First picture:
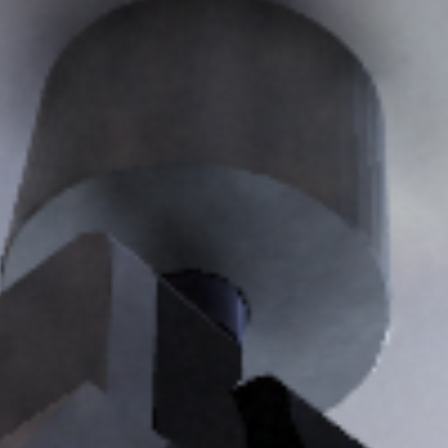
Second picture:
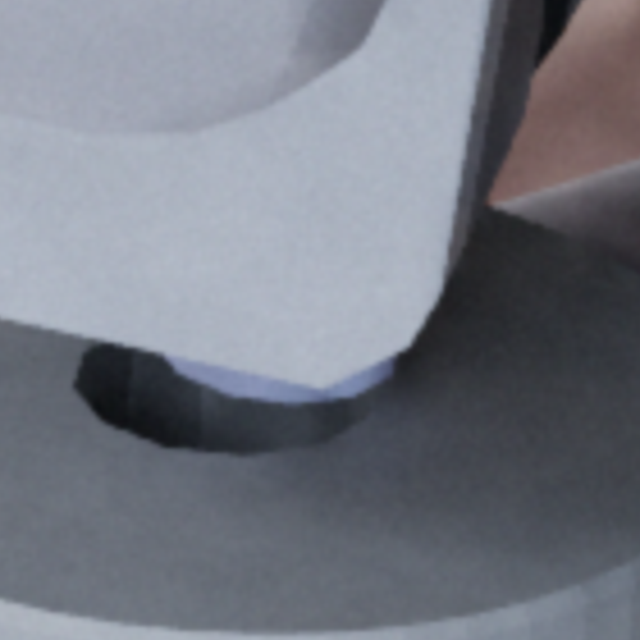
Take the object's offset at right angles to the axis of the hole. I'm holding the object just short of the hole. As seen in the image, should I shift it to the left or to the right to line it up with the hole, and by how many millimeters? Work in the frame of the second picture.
To the left, 1.6 mm

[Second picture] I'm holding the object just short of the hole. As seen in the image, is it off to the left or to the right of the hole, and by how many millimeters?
To the right, 1.6 mm

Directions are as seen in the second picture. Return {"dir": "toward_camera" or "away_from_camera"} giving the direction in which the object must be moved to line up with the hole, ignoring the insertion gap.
{"dir": "toward_camera"}

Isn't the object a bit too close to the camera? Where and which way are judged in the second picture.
No

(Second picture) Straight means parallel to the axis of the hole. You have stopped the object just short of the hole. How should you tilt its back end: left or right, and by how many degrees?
Left, 2°
